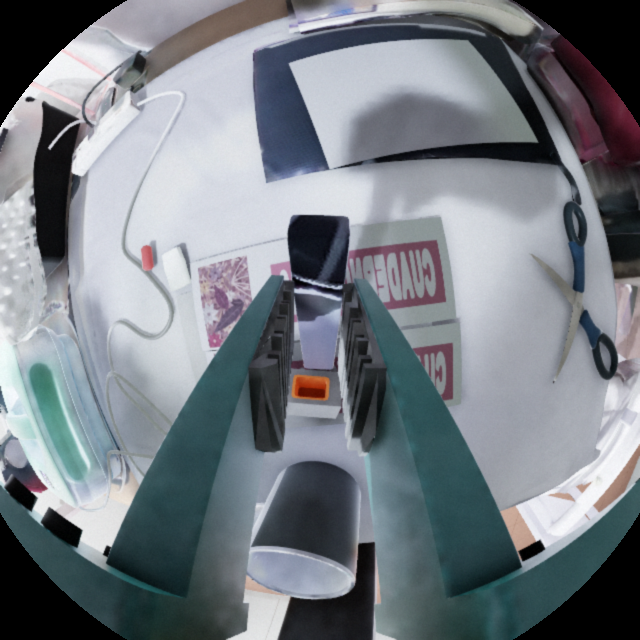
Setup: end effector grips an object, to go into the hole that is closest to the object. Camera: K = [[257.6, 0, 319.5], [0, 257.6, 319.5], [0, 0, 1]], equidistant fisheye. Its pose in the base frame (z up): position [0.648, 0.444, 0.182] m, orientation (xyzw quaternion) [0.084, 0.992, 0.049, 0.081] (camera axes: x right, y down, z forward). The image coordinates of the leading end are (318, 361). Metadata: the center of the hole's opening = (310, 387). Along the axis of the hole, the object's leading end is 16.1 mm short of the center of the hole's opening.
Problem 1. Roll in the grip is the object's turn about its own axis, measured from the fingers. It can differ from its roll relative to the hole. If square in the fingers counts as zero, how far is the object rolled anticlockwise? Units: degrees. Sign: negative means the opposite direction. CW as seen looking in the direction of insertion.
-2
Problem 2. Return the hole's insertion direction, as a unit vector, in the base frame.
[0.24, 0.58, -0.78]
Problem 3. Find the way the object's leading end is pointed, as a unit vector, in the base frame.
[0.23, 0.58, -0.78]
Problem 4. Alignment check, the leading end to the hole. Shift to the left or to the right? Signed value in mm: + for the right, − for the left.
-4.8
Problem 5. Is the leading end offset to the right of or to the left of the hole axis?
right
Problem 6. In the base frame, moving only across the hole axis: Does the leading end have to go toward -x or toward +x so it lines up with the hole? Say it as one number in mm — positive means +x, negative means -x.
5.0
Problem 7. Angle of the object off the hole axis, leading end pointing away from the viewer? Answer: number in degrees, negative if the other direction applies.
0
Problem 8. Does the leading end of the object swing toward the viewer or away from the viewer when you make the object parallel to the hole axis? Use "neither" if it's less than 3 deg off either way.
neither
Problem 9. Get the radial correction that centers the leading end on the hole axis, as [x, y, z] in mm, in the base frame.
[5.0, 7.5, 7.1]
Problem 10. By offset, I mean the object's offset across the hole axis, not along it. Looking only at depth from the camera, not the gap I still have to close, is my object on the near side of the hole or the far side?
It's on the far side.
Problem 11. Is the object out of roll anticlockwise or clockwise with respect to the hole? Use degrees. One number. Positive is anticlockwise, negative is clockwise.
2
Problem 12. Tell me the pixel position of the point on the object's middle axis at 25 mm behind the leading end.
(318, 341)
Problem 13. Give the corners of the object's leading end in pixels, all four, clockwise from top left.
(305, 352), (333, 353), (333, 370), (303, 368)
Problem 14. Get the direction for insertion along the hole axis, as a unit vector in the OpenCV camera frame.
[-0.02, 0.52, 0.86]
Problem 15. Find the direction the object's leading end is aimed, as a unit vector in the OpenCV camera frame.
[0.00, 0.51, 0.86]
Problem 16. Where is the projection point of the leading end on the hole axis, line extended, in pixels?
(310, 379)
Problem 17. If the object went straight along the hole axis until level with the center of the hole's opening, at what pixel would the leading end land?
(318, 371)
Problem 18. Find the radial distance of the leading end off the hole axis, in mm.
11.5 mm
